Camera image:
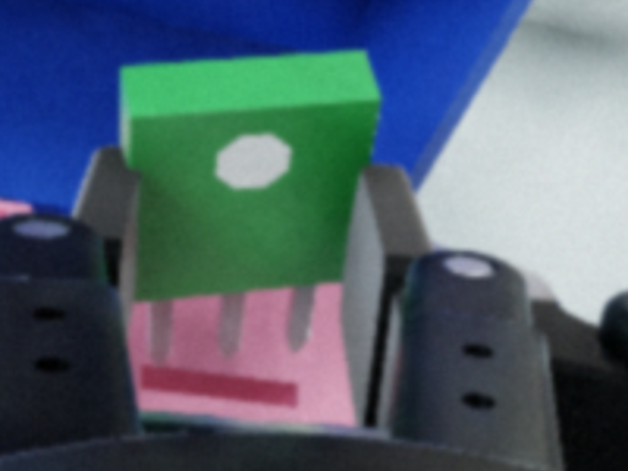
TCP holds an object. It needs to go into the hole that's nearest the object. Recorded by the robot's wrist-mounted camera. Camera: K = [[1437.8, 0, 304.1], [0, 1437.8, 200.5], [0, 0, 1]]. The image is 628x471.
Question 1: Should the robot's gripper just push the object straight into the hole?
No. Tilt the object's upper end 12.7° right and 13.2° toward the bottom of the picture, pivoting on its lower end. Turn it 8.6° clockwise, as seen from its upper end. Shift the object 2 mm right. Then guide it straight in.
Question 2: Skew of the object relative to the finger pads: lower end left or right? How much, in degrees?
1.1° right
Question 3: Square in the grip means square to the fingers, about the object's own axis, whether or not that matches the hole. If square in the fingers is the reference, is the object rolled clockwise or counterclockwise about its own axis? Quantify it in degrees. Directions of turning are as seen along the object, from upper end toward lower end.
12.6° counterclockwise
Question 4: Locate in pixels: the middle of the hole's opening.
(220, 386)
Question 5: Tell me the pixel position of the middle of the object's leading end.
(227, 357)
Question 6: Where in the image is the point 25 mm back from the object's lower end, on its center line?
(237, 243)
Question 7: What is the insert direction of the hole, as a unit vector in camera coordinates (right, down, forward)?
[-0.32, 0.48, 0.82]
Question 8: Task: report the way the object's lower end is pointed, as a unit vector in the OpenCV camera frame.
[-0.09, 0.68, 0.72]
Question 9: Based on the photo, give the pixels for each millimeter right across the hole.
6.4
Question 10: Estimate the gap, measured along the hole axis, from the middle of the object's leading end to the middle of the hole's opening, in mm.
11
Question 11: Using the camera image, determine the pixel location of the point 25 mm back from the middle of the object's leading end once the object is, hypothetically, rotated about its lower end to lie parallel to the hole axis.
(279, 283)
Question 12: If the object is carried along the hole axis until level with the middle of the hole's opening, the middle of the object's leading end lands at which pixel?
(207, 385)
